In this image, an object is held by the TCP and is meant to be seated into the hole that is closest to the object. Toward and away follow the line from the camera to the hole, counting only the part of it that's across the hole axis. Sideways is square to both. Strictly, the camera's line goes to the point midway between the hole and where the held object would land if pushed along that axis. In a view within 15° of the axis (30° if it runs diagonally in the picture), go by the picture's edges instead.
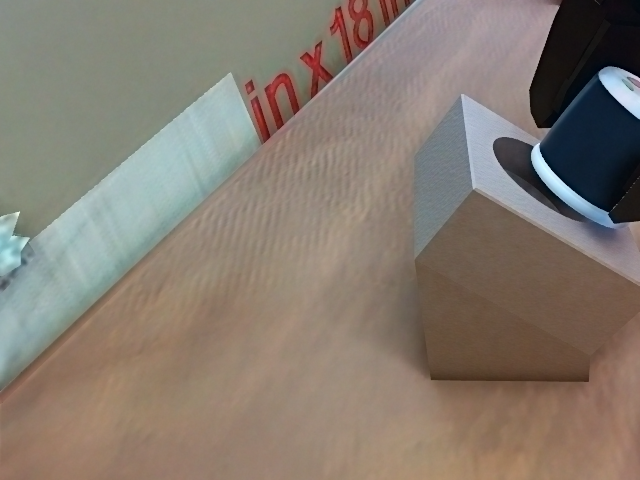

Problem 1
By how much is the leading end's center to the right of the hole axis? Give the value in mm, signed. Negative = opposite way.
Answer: 8
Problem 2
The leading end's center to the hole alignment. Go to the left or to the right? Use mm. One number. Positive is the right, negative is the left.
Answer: -8
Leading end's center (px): [577, 188]
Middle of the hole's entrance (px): [544, 177]
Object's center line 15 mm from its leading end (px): [616, 147]
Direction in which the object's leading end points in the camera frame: [-0.50, 0.69, 0.52]
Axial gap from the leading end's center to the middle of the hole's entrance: 3 mm
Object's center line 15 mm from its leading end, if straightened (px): [615, 146]
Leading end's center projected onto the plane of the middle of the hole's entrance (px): [570, 195]
